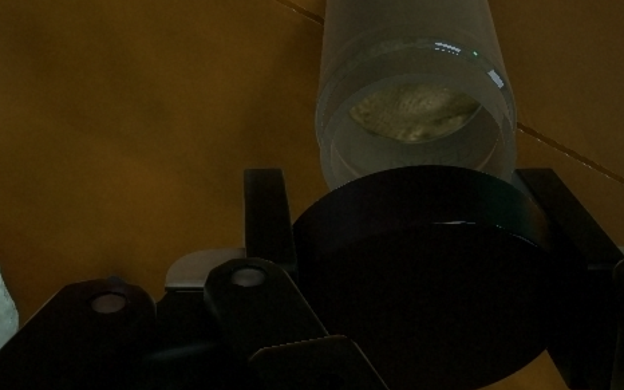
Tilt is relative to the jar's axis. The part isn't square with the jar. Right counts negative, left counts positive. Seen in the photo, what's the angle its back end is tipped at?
-5.8°

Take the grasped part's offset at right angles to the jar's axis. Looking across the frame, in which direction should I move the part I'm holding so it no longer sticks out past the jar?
To the right.

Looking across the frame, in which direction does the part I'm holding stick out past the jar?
To the left.

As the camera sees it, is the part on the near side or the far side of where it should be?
the near side

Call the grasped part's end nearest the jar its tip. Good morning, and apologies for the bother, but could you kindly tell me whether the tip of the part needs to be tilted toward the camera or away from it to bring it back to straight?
Away

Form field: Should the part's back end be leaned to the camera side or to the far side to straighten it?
The back end should be leaned 9.7° to the camera side.
